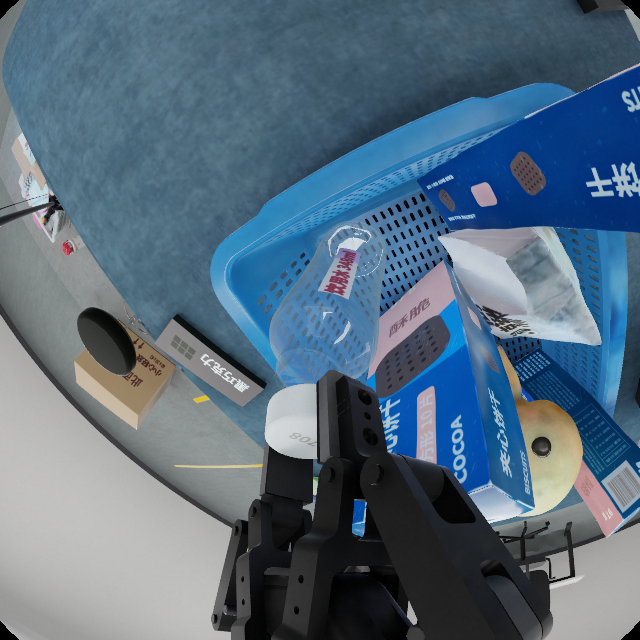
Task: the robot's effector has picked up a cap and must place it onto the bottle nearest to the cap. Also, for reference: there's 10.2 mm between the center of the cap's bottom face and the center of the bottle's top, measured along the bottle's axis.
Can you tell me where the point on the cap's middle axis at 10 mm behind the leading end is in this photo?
[309, 427]
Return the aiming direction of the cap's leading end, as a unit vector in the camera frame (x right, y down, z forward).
[-0.02, -0.62, 0.79]
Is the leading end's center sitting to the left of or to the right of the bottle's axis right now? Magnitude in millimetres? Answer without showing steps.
Right, 4.8 mm
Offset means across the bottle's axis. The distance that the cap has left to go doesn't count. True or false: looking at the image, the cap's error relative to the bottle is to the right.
True
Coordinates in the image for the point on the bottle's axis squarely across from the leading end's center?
[298, 404]
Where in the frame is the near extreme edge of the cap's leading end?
[319, 382]
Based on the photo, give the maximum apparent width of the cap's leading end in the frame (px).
83 px
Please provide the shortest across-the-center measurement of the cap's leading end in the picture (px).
47 px
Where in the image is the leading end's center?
[309, 408]
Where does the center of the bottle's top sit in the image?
[305, 387]
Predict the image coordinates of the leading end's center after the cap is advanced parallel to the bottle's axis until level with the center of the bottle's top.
[315, 391]
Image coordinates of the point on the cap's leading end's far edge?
[301, 429]
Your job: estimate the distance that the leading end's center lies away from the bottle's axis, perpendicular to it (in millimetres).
4.8 mm
